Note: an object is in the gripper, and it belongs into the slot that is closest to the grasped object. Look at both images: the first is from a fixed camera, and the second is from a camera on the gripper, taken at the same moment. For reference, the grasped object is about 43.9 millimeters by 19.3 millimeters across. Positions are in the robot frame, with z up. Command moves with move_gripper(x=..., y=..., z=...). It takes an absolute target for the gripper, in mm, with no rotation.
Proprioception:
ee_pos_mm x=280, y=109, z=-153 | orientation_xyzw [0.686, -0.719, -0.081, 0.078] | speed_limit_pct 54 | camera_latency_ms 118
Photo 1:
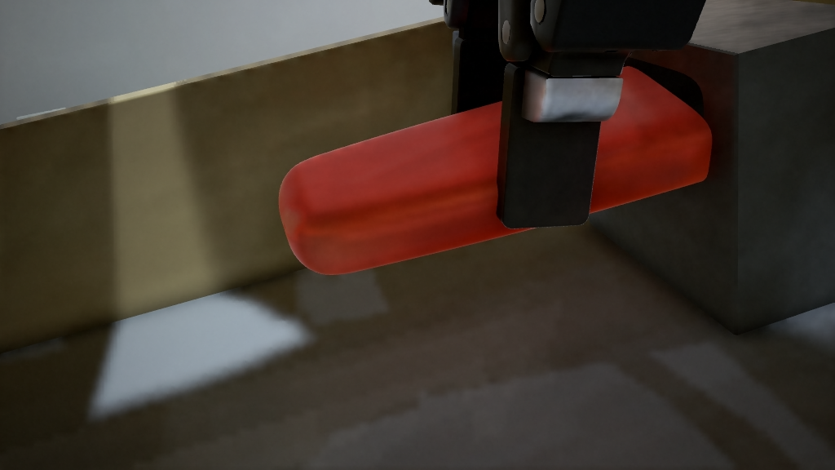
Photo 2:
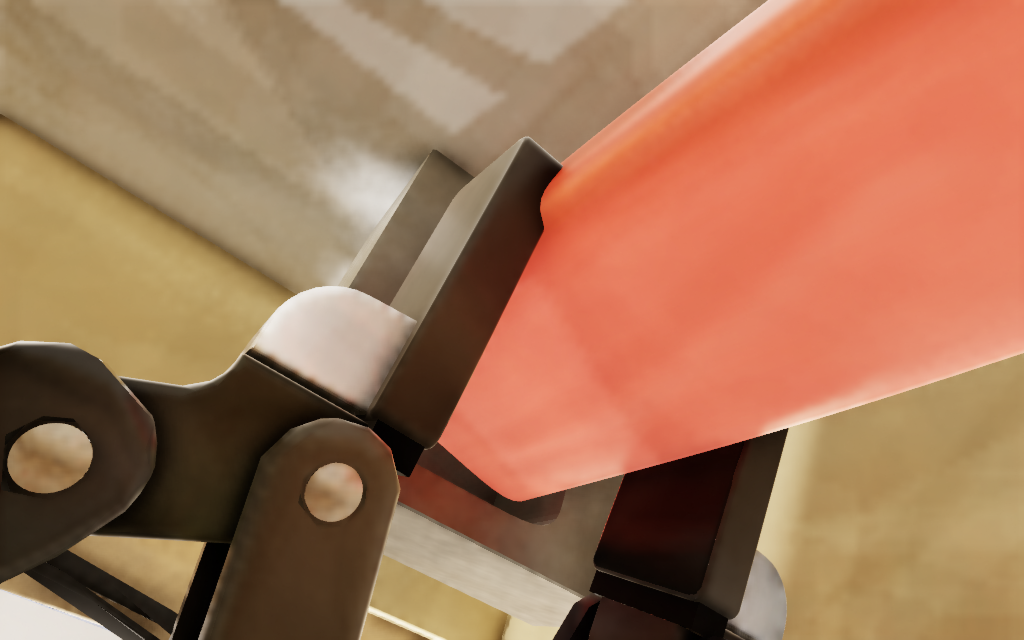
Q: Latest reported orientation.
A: [0.686, -0.719, -0.081, 0.078]
